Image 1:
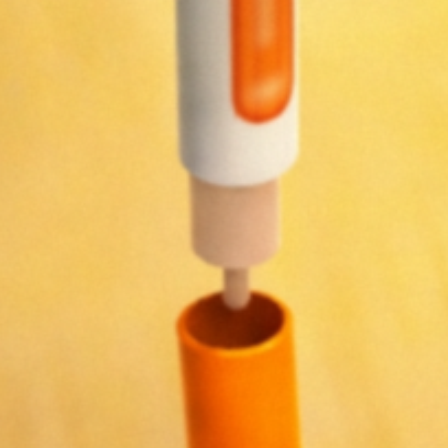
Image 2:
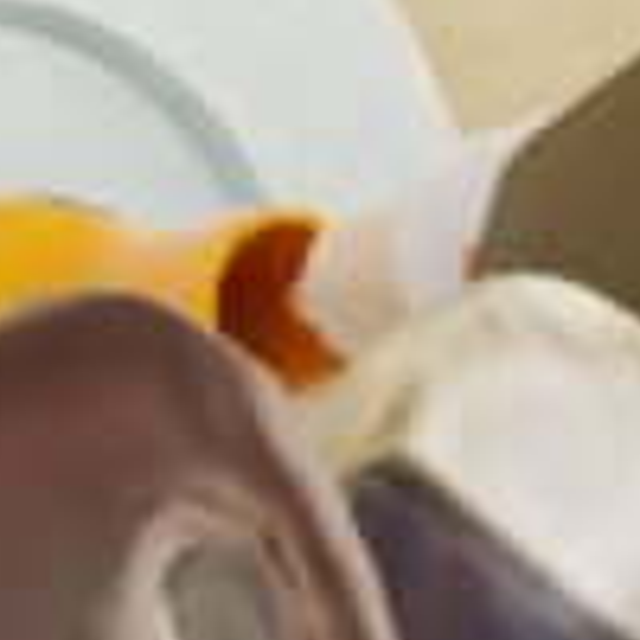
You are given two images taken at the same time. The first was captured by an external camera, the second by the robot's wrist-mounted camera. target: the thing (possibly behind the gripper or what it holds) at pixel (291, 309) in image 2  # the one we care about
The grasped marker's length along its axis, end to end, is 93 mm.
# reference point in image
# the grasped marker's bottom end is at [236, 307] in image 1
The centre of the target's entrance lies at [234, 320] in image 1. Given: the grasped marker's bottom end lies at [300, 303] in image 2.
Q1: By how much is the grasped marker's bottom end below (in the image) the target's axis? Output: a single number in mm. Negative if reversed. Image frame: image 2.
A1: -0.3
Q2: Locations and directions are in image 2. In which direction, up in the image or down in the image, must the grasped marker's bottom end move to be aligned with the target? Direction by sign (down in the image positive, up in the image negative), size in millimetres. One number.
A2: 0.3
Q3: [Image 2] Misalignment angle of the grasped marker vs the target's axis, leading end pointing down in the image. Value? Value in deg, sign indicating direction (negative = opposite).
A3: 3
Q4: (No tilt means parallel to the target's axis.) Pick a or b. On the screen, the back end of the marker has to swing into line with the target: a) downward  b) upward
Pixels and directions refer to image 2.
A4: a
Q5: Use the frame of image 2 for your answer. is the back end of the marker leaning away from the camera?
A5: yes
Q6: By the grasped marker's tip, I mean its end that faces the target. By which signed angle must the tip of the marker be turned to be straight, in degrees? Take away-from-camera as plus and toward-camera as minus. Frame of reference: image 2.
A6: +3°
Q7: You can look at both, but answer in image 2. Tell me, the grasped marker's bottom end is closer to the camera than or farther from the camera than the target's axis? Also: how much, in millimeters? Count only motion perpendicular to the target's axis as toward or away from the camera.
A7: closer, 0.1 mm
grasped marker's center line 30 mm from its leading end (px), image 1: [230, 30]
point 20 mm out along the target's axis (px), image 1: [220, 131]
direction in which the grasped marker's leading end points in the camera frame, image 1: [0.00, 0.80, 0.60]
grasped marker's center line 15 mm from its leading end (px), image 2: [452, 268]
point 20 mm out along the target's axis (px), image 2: [480, 286]
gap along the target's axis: 1.4 mm
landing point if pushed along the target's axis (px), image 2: [288, 304]
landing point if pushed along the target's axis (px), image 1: [237, 319]
